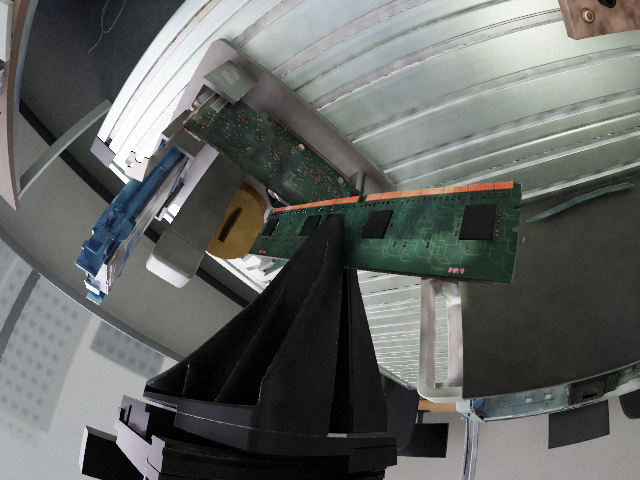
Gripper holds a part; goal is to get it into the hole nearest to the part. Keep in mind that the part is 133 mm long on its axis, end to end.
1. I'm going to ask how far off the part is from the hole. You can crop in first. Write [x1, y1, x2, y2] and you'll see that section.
[120, 60, 390, 330]
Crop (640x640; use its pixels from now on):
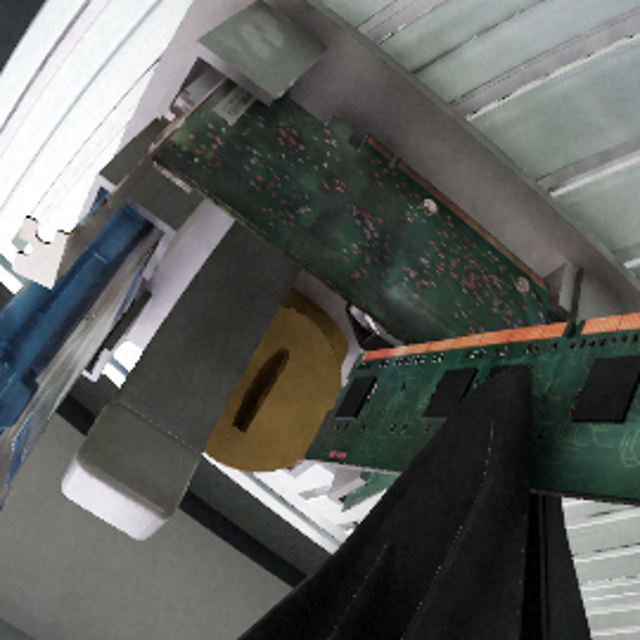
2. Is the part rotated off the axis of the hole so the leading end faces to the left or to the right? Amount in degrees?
Left, 12.1°
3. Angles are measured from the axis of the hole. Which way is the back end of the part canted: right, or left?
It's canted right.
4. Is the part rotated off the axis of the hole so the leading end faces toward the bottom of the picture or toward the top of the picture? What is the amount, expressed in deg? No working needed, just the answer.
Down, 3.8°
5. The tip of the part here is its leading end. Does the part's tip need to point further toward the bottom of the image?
No
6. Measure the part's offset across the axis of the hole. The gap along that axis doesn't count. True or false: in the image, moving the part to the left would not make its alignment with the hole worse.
True
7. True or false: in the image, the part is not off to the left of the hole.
True
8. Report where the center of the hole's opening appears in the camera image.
(260, 387)
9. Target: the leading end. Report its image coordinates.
(334, 406)
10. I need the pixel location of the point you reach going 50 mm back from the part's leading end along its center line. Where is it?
(460, 403)
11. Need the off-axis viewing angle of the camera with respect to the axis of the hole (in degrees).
9.2°
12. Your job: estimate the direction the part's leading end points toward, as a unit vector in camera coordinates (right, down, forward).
[-0.63, -0.01, 0.77]
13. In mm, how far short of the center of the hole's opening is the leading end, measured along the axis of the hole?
Hard to tell when looking along the axis: roughly 86 to 113 mm. A look from the side would settle it.
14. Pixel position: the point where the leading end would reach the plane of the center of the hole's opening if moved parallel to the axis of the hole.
(268, 390)
